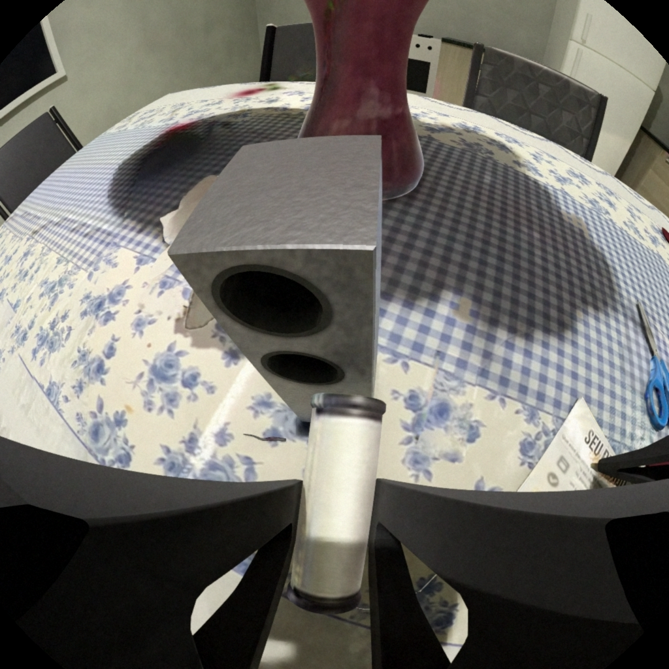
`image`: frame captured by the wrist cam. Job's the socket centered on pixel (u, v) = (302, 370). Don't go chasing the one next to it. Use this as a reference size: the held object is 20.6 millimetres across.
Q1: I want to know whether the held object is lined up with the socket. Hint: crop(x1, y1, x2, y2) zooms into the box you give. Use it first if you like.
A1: crop(120, 269, 520, 669)
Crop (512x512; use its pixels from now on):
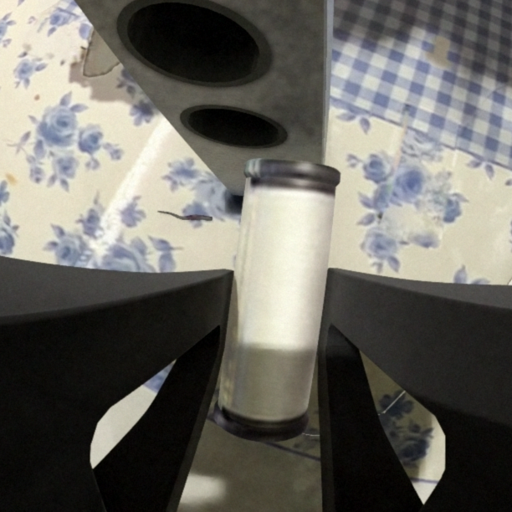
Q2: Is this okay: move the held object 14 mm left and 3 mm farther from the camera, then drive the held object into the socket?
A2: Not yet. Swing the held object's tail end 8.5 degrees closer to the camera, pivoting on its leading end. Then make that move, and push it straight in.
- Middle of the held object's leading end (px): [292, 167]
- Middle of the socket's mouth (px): [233, 129]
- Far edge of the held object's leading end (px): [288, 172]
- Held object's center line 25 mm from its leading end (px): [279, 282]
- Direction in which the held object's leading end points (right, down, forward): [0.12, -0.93, 0.34]
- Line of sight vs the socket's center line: 69.2 degrees
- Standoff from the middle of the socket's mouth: 8 mm
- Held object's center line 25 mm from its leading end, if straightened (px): [277, 283]
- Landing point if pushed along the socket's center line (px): [296, 133]
